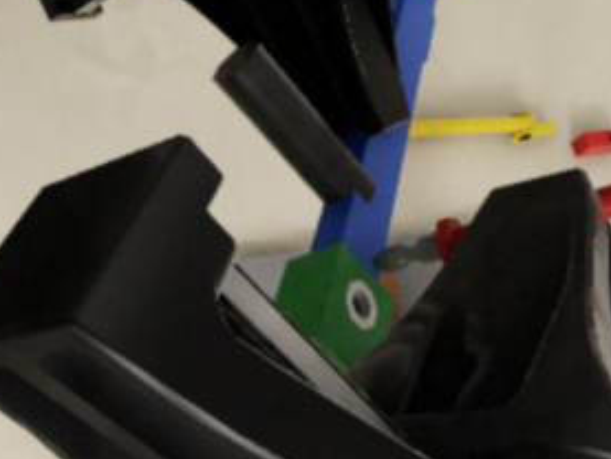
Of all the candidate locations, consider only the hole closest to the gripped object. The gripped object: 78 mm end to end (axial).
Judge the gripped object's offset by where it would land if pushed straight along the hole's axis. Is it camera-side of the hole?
No.
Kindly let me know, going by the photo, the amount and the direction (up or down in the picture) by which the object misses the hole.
Up, 8 mm
